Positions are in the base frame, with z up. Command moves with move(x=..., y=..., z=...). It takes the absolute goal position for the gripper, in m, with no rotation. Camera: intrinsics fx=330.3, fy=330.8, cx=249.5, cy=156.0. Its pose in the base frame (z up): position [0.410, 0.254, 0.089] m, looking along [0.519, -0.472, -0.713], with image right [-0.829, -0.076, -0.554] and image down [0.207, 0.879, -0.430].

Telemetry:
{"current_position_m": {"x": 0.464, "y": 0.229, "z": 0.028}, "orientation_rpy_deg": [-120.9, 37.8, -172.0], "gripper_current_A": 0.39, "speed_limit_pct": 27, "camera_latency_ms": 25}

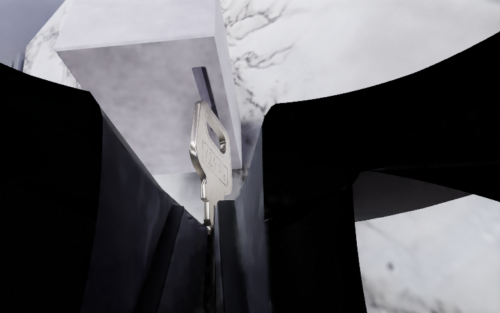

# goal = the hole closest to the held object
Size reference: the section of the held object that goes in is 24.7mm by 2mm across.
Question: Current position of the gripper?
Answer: {"x": 0.464, "y": 0.229, "z": 0.028}
